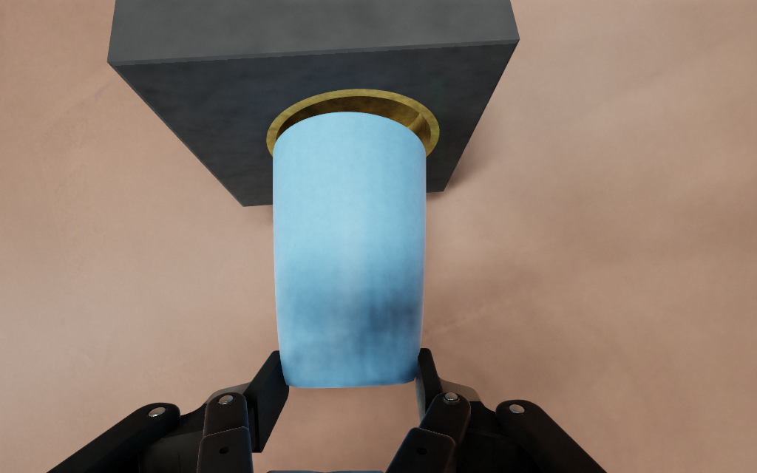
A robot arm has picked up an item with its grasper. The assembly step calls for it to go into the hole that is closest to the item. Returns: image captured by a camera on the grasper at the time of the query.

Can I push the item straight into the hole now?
No. Tilt the item's tail end 4° right and 5° to the far side, pivoting on its leading end. Shift the item 3 mm right and 2 mm to the far side. Then guide it straight in.
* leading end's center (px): [350, 161]
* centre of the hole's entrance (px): [354, 146]
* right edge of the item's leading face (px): [425, 160]
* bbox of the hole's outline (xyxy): [275, 96, 430, 179]
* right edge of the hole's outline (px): [429, 141]
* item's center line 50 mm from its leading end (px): [350, 251]
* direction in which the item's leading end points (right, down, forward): [-0.03, -0.93, 0.36]
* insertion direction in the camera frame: [-0.09, -0.96, 0.28]
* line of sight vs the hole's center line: 60°
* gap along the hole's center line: 11 mm
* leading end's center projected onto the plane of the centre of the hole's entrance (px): [349, 144]
